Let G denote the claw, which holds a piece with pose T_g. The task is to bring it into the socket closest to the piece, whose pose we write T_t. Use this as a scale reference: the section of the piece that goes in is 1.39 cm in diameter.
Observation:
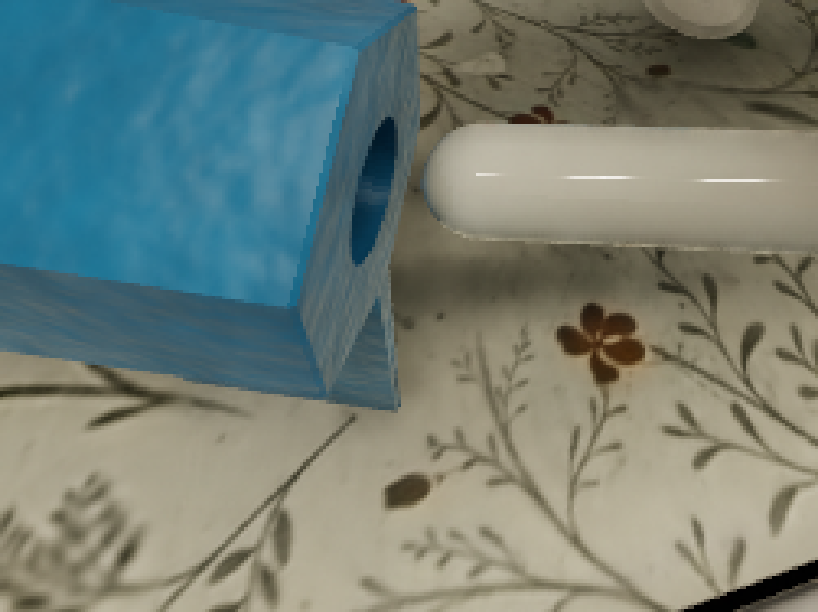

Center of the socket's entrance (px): (375, 189)
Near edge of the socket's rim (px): (357, 187)
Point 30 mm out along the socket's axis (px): (631, 233)

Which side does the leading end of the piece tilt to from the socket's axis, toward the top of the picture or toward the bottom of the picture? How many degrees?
Down, 8°

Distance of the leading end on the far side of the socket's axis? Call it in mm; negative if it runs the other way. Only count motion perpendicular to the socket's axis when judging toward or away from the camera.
-0.7
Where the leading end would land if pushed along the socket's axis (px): (378, 170)
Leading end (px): (423, 177)
